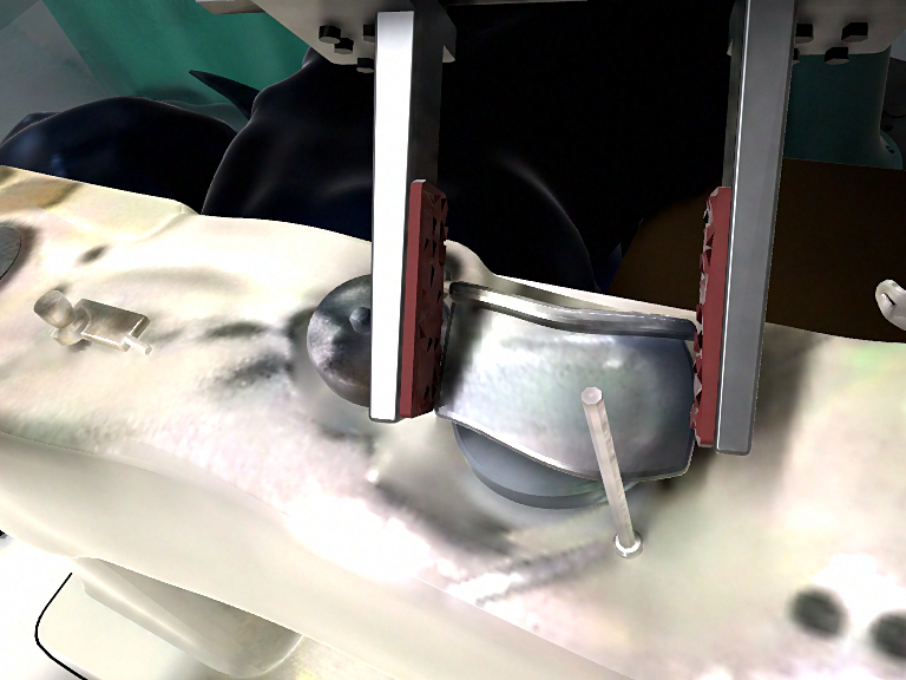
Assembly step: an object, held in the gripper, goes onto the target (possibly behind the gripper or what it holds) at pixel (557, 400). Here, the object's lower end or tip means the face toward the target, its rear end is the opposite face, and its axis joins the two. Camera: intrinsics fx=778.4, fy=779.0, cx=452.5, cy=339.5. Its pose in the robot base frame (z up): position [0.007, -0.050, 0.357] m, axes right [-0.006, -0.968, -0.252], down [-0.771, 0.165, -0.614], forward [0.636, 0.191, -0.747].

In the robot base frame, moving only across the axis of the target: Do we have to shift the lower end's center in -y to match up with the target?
no
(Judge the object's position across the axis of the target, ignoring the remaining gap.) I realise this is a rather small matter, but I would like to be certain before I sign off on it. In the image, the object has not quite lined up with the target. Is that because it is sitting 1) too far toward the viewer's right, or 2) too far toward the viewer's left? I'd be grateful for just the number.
1
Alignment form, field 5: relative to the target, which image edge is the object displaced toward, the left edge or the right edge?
Right edge
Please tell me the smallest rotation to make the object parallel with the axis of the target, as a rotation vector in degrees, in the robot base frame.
[-4, 10, 0]
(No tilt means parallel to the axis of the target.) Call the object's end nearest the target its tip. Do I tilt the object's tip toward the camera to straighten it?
Yes.
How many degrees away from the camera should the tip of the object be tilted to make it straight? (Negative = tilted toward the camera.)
-11°
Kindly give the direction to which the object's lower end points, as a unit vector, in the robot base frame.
[0.18, 0.08, -0.98]
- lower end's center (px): [557, 384]
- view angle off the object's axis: 26°
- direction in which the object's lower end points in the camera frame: [0.17, 0.48, 0.86]
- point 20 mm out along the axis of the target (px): [539, 334]
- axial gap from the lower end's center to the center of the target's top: 4.8 mm
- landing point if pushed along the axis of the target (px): [561, 399]
